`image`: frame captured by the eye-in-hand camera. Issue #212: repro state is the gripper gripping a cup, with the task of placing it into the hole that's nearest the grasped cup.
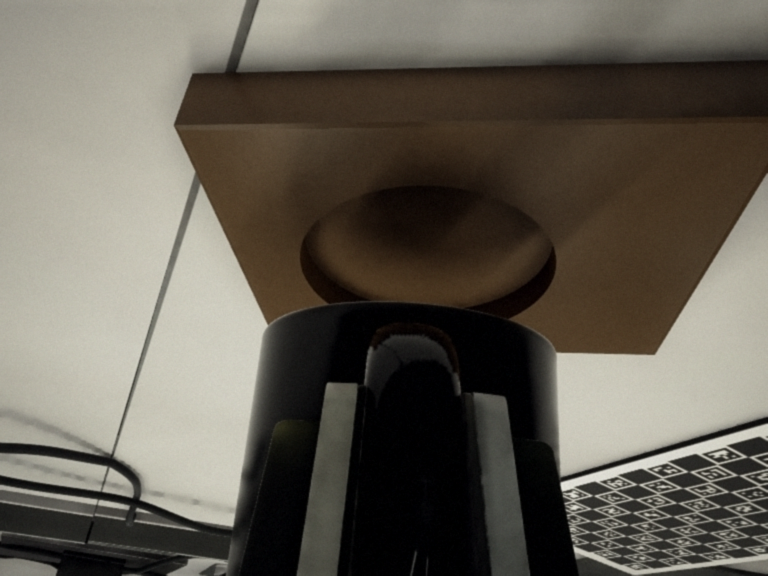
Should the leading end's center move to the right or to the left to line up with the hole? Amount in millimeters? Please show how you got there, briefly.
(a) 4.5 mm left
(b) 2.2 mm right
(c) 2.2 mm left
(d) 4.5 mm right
Leading end at (407, 349), hole at (426, 272)
Gap along the axis ≈ 34.9 mm
Pushed straight in, it lands at (412, 250)
Its miss has a component of 13.9 px to the left
Scale that way ≈ 3.09 px/mm
Offset = 13.9 / 3.09 = 4.5 mm
So: d

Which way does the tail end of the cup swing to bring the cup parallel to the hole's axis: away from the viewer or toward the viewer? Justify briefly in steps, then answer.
If it were straight, the cup would be seen about 62° from end-on
It's seen about 74° from end-on
Its tail end leans 74 - 62 = 12° away from the viewer, so its leading end points toward the viewer
So: toward

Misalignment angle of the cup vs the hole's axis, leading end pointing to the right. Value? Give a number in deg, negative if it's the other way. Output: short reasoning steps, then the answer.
Leading end at (407, 349)
50 mm back along its center line: (395, 537)
If it were straight, that would be at (398, 533)
The difference has a component of 2.6 px to the left
At about 4.02 px/mm, that's 2.6 / 4.02 = 0.6 mm
Its tail end leans asin(0.6 / 50) = 1° that way, so its leading end points to the right
So: 1

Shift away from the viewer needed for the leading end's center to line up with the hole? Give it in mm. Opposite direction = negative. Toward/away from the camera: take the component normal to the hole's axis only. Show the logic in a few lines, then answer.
Leading end at (407, 349), hole at (426, 272)
Gap along the axis ≈ 34.9 mm
Pushed straight in, it lands at (412, 250)
Its miss has a component of 20.6 px toward the viewer
Scale that way ≈ 1.8 px/mm
Offset = 20.6 / 1.8 = 11.4 mm
So: 11.4
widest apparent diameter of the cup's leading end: 293 px
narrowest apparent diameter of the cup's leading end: 81 px
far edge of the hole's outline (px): (422, 333)
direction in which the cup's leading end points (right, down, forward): [0.07, -0.93, 0.36]
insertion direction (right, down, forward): [0.07, -0.84, 0.54]
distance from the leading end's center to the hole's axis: 12.3 mm
